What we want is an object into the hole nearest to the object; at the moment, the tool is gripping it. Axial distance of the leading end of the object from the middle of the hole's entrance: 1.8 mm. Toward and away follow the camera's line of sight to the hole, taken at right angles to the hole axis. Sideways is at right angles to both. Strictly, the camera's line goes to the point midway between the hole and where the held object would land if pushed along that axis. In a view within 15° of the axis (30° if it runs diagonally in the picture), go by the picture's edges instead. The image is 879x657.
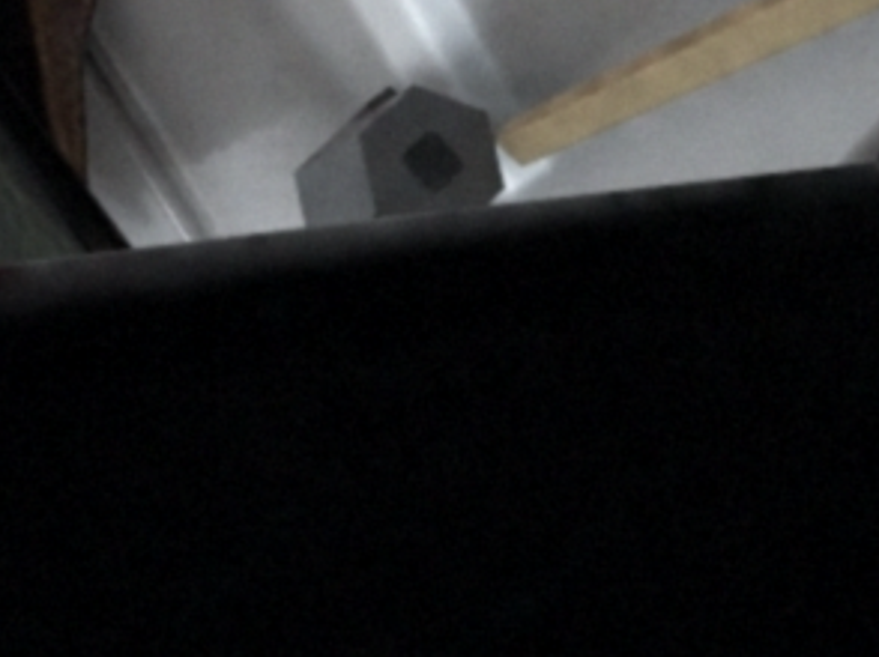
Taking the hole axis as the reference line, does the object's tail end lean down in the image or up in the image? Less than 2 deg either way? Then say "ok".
ok

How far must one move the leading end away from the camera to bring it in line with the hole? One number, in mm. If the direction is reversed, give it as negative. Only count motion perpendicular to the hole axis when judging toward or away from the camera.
-8.9

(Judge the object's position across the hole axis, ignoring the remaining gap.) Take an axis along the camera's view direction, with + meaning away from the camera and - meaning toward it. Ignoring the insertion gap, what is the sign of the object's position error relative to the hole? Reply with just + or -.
+

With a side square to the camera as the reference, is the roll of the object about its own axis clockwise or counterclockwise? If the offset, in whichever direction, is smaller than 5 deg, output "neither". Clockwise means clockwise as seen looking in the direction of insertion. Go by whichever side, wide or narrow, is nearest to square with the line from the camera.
counterclockwise

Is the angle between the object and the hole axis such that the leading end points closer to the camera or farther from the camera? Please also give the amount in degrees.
closer, 9 deg

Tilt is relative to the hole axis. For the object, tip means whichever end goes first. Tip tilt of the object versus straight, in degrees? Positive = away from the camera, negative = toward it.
-9°
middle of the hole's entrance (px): (433, 161)
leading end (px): (517, 142)
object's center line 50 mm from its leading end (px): (803, 8)
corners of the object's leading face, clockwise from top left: (512, 116), (541, 143), (523, 169), (493, 141)
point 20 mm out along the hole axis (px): (500, 129)
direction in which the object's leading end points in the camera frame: [-0.57, 0.25, 0.78]
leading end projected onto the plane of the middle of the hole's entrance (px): (511, 145)
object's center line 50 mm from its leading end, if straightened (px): (735, 42)
